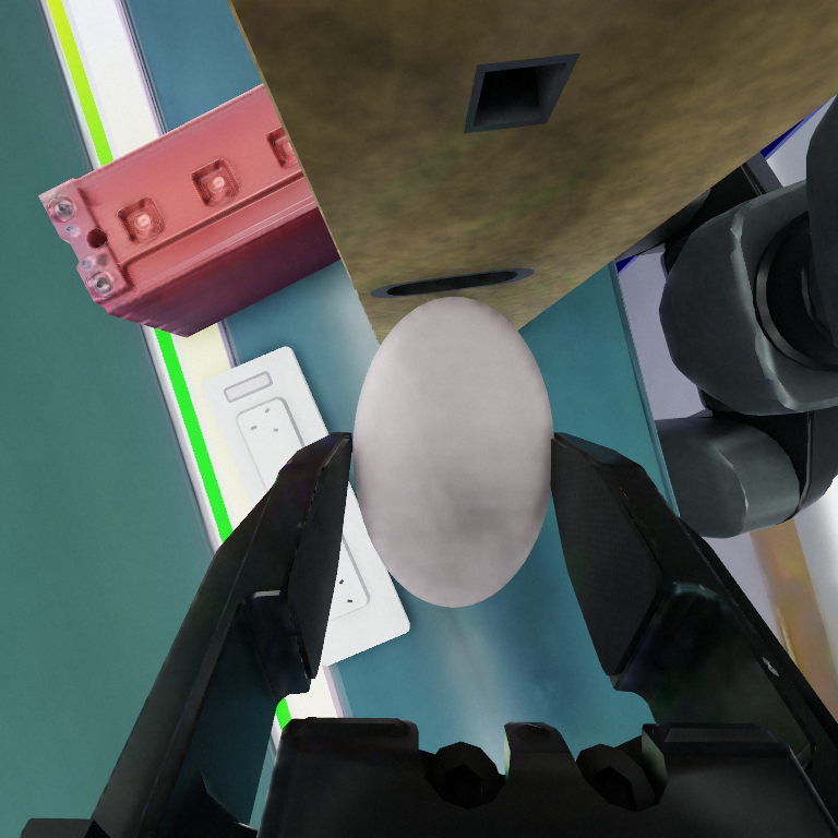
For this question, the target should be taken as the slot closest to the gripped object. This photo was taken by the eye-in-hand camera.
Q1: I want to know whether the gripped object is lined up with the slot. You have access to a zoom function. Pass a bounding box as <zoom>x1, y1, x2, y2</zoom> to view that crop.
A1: <zoom>240, 260, 730, 750</zoom>
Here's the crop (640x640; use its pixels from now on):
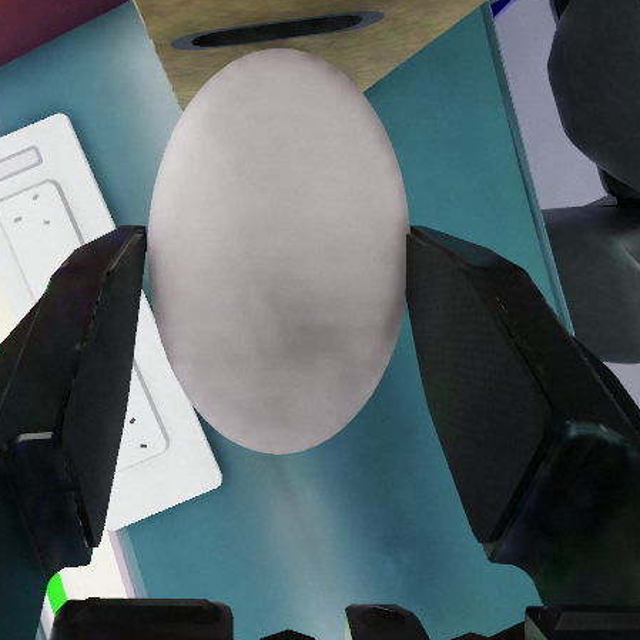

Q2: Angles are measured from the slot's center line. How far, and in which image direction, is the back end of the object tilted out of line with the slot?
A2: 8° to the left

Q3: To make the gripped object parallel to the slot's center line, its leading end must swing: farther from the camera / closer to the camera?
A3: Closer

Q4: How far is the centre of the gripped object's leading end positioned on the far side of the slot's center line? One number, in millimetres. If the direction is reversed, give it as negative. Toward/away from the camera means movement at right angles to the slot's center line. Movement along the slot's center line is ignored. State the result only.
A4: -11.5

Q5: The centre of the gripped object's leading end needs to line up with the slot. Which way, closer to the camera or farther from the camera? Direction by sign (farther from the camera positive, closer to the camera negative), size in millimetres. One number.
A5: 11.5
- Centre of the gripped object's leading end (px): (281, 48)
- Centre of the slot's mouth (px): (276, 31)
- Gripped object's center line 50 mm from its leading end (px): (278, 307)
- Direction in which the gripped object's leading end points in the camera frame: [0.02, -1.00, 0.06]
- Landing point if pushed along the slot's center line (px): (276, 15)
